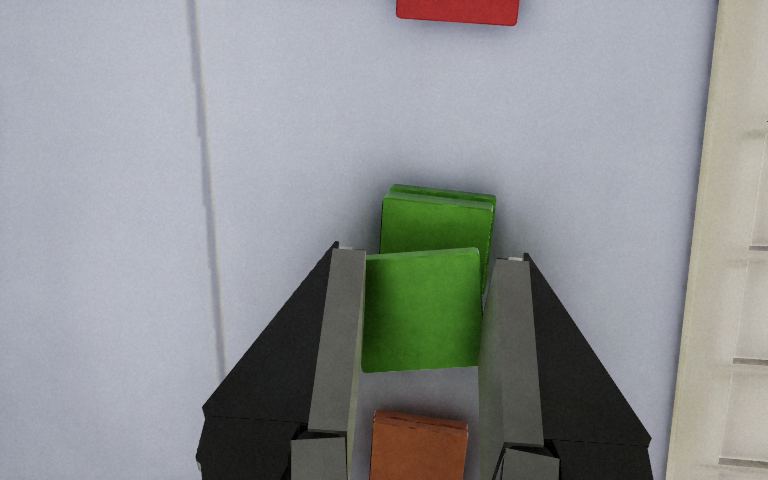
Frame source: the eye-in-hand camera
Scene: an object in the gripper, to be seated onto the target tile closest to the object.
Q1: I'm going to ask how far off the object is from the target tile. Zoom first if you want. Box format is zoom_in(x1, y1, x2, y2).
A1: zoom_in(290, 160, 570, 440)
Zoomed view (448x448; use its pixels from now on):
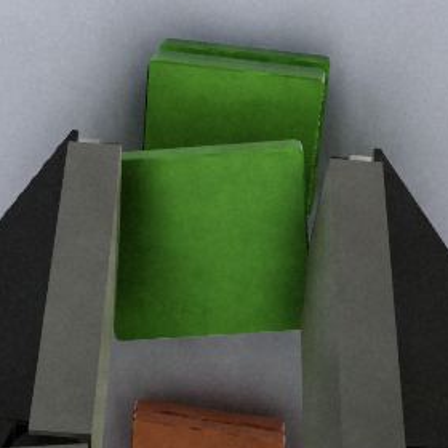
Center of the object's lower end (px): (205, 237)
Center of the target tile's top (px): (227, 151)
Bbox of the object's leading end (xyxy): [94, 137, 311, 330]
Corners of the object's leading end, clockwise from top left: (94, 153), (301, 137), (311, 318), (116, 330)
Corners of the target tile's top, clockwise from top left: (146, 58), (325, 79), (305, 240), (137, 218)
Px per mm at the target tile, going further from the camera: 6.2
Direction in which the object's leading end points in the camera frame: [0.04, -0.38, 0.92]
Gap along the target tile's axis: 28.2 mm
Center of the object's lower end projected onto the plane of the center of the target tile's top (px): (230, 153)
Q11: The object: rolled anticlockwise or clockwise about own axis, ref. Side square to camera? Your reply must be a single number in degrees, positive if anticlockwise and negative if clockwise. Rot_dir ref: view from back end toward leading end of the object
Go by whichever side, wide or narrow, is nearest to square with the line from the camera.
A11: 5
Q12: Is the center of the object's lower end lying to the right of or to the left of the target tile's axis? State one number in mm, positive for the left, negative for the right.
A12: -0.5
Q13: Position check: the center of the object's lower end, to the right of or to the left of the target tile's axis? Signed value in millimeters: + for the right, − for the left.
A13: 0.5
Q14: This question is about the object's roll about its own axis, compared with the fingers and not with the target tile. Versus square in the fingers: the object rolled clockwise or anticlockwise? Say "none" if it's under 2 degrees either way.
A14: Anticlockwise
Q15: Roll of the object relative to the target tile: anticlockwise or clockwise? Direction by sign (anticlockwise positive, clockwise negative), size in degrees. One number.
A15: 9
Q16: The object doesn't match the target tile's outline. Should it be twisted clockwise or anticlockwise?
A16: clockwise
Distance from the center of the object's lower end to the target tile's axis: 0.6 mm
